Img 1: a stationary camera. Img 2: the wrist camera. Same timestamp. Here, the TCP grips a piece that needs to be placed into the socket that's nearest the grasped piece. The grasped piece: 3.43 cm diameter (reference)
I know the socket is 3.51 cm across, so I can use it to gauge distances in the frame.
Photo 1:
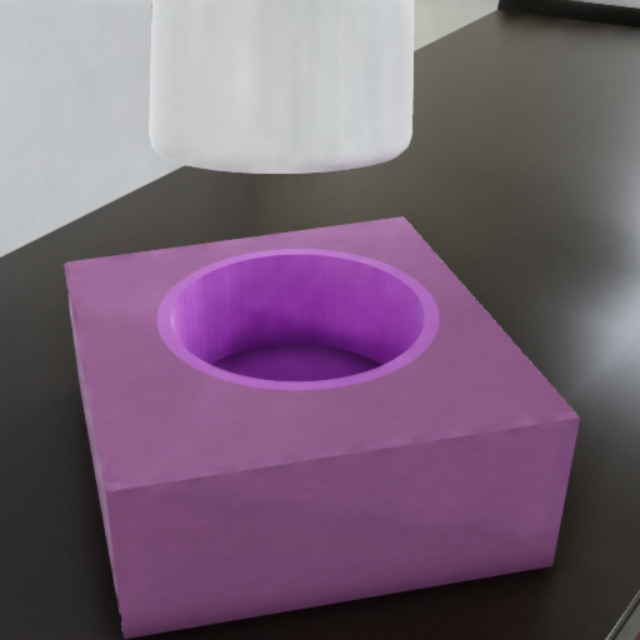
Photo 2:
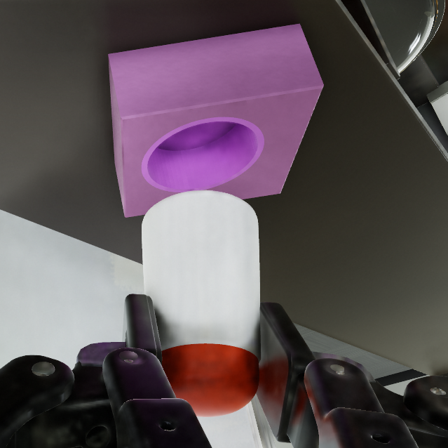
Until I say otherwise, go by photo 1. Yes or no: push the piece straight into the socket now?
No. Swing the piece's back end 11° closer to the camera, pivoting on its leading end. Move the piece 2.3 mm right and 5.2 mm closer to the camera. Then slide it straight in.
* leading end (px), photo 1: [278, 152]
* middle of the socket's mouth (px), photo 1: [295, 311]
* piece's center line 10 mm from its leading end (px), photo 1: [280, 74]
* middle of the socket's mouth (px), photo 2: [202, 158]
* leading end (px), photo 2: [198, 220]
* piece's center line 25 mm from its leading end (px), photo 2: [201, 294]
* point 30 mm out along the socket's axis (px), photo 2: [223, 241]
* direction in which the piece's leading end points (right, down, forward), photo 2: [0.06, -0.87, 0.48]
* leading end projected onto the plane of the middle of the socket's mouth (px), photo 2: [184, 162]
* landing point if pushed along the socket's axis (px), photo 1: [279, 293]
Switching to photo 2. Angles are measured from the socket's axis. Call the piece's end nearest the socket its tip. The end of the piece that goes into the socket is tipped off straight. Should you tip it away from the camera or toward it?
toward
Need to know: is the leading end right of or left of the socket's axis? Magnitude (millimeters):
5.7 mm left
